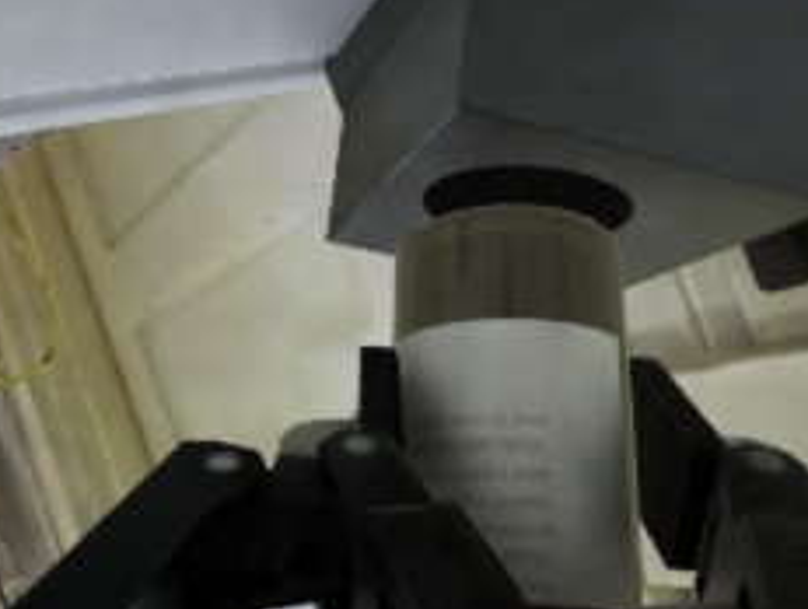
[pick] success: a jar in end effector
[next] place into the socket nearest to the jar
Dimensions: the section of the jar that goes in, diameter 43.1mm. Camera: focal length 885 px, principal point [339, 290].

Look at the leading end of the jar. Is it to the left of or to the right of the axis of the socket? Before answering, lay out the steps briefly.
Leading end at [505, 248], socket at [525, 208]
Gap along the axis ≈ 16.1 mm
Pushed straight in, it lands at [511, 173]
Its miss has a component of 16.3 px to the left
Scale that way ≈ 4.82 px/mm
Offset = 16.3 / 4.82 = 3.4 mm
Final answer: Left
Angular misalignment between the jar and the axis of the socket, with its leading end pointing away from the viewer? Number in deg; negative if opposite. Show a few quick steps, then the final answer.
If it were straight, the jar would be seen about 71° from end-on
It's seen about 67° from end-on
Its back end leans 71 - 67 = 4° toward the viewer, so its leading end points away from the viewer
Final answer: 4
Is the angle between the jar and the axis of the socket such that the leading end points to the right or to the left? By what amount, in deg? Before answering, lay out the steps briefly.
Leading end at [505, 248]
50 mm back along its center line: [509, 507]
If it were straight, that would be at [484, 507]
The difference has a component of 25.1 px to the right
At about 5.67 px/mm, that's 25.1 / 5.67 = 4.4 mm
Its back end leans asin(4.4 / 50) = 5° that way, so its leading end points to the left
Final answer: 5° left
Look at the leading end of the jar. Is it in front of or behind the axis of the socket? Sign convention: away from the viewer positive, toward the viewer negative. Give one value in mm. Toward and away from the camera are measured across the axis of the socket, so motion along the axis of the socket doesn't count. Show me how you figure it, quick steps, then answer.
Leading end at [505, 248], socket at [525, 208]
Gap along the axis ≈ 16.1 mm
Pushed straight in, it lands at [511, 173]
Its miss has a component of 34.4 px toward the viewer
Scale that way ≈ 1.83 px/mm
Offset = 34.4 / 1.83 = 18.8 mm
Final answer: -18.8
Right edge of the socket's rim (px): [632, 214]
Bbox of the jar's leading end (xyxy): [398, 200, 618, 286]
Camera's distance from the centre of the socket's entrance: 20.1 cm
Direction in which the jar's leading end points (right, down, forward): [0.05, -0.94, 0.35]
